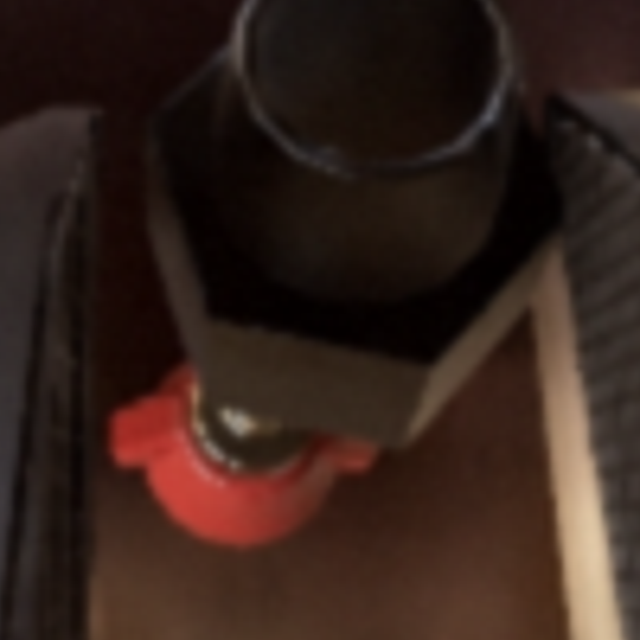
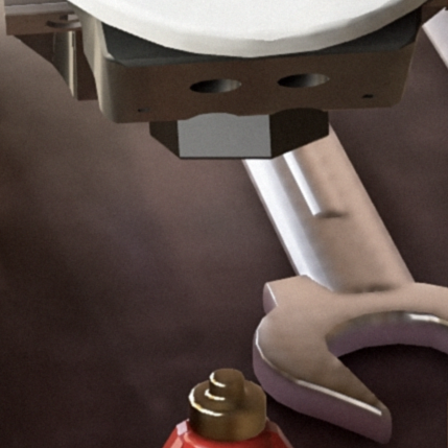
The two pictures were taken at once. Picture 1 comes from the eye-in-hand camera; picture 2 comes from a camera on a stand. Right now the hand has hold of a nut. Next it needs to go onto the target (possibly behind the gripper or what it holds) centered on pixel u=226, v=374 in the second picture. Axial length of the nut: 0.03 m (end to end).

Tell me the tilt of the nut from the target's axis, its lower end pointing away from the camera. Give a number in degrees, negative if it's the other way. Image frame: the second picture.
-7
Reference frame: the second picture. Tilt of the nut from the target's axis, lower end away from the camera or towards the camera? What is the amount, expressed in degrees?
7° towards
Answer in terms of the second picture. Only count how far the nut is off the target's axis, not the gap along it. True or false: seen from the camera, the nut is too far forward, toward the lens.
False
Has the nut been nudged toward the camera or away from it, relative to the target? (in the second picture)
Away from it
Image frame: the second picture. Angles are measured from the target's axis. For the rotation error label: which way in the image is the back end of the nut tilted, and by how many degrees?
Left, 2°
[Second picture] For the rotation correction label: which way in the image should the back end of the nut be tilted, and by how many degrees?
Right, 2°
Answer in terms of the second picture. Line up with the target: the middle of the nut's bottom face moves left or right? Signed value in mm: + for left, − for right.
2.2
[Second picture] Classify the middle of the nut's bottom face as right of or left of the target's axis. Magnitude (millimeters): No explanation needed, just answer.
2.2 mm right
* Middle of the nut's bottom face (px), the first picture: (335, 270)
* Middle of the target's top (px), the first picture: (258, 398)
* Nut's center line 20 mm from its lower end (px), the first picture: (362, 134)
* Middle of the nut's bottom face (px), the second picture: (239, 137)
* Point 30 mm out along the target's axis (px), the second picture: (223, 180)
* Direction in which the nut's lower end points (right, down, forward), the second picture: [0.07, 0.96, 0.28]
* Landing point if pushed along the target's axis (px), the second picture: (242, 369)
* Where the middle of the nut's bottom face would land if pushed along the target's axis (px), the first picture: (285, 381)
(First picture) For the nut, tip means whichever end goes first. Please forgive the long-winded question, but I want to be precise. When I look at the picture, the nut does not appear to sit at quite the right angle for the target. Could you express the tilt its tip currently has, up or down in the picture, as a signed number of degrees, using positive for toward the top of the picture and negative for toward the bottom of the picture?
-7°
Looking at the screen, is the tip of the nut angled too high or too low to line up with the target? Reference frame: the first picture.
Too low
